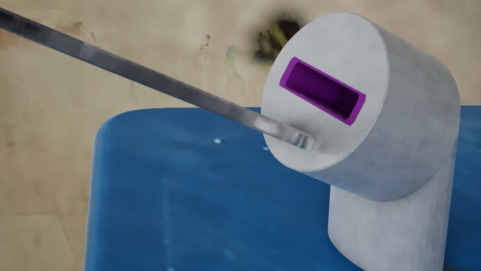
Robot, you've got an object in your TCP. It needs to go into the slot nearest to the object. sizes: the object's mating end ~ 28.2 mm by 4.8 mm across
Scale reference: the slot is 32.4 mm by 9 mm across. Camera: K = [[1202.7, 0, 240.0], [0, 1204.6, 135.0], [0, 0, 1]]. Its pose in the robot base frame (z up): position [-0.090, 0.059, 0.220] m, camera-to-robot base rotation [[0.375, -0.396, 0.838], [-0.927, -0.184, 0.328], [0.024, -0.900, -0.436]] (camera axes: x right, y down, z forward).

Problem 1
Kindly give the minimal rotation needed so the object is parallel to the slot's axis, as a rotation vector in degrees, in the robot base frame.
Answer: [1, 1, 1]

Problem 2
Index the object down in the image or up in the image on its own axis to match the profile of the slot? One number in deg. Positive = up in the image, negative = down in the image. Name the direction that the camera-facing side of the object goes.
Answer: -6

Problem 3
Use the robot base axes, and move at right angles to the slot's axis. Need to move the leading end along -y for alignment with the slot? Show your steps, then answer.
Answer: Move down in the image ≈ -16.5 mm, along [-0.48, 0.23, -0.84]
Move farther from the camera ≈ 1.4 mm, along [0.53, 0.85, -0.07]
y: -16.5 × 0.23 + 1.4 × 0.85 = -2.6 mm
So: yes

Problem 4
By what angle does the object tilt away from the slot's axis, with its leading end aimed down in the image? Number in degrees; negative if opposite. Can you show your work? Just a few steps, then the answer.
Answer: Leading end at [298, 137]
50 mm back along its center line: [179, 89]
If it were straight, that would be at [182, 87]
The difference has a component of 3.6 px down in the image
At about 3.51 px/mm, that's 3.6 / 3.51 = 1.0 mm
Its rear end leans asin(1.0 / 50) = 1° that way, so its leading end points up in the image
So: -1

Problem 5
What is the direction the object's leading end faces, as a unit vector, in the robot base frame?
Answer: [0.70, -0.50, -0.51]

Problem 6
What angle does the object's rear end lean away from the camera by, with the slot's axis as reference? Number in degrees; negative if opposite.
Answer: 1

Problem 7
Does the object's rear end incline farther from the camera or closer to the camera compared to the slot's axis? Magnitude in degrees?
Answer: 1 degree farther

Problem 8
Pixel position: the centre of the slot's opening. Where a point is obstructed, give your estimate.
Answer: [321, 90]

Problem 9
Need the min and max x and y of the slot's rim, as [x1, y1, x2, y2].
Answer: [284, 60, 360, 121]

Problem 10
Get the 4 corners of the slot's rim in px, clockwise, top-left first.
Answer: [297, 60], [360, 95], [346, 121], [284, 85]

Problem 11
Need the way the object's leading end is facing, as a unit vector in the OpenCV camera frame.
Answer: [0.71, 0.27, 0.65]

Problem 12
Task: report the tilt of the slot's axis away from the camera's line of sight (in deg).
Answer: 46

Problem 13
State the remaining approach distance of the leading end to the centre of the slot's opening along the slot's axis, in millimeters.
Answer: 1.7 mm

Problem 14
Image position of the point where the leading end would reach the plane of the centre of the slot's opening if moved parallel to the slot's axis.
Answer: [301, 139]

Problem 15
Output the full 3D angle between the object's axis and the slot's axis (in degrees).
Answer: 2
